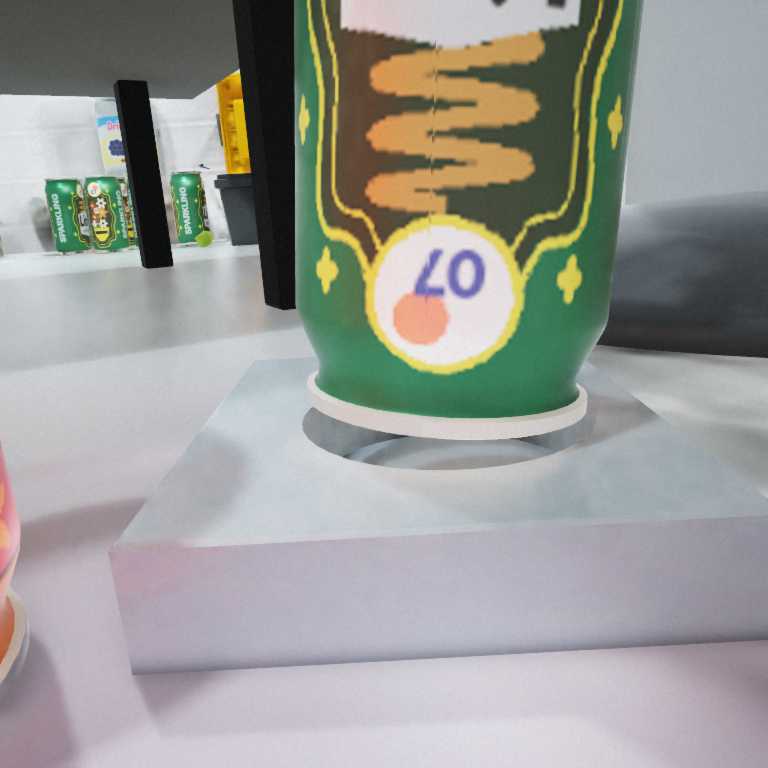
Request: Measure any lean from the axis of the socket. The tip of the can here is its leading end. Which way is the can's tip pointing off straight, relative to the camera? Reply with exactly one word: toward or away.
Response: toward
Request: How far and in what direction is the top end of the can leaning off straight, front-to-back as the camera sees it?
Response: 3° away from the camera
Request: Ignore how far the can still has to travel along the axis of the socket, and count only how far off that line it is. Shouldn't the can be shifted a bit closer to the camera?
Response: No
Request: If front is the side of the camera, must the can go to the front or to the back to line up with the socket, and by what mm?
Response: To the back, 2.6 mm.
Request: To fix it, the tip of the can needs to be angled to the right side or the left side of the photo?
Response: It needs to be angled to the right side.
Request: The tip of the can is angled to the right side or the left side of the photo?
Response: It is angled to the left side.
